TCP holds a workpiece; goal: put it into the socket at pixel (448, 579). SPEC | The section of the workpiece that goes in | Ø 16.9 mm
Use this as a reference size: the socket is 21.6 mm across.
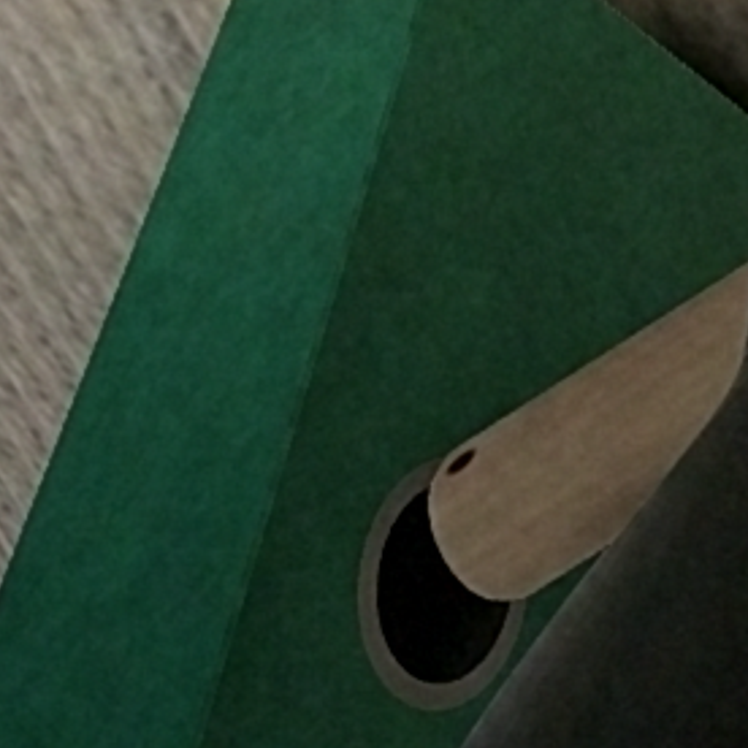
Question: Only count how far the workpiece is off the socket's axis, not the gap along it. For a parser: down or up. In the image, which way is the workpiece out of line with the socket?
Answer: up
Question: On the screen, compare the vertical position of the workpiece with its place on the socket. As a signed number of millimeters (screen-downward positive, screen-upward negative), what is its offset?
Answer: -4 mm
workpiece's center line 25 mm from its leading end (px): (679, 402)
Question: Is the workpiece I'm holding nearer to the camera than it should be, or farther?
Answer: It's nearer than it should be.
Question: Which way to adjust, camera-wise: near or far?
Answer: Far.
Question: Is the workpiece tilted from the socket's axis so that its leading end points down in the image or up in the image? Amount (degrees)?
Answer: down, 18 degrees
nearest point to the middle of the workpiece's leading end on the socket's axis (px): (597, 543)
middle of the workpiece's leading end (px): (477, 530)
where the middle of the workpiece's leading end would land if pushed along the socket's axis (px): (318, 570)
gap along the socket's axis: 21 mm
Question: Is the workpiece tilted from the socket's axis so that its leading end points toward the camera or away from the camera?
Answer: toward
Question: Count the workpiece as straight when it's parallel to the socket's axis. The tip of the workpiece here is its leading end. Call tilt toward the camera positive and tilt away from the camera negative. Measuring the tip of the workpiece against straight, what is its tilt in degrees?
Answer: +6°
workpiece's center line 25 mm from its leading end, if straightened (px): (682, 480)
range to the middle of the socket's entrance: 23.8 cm
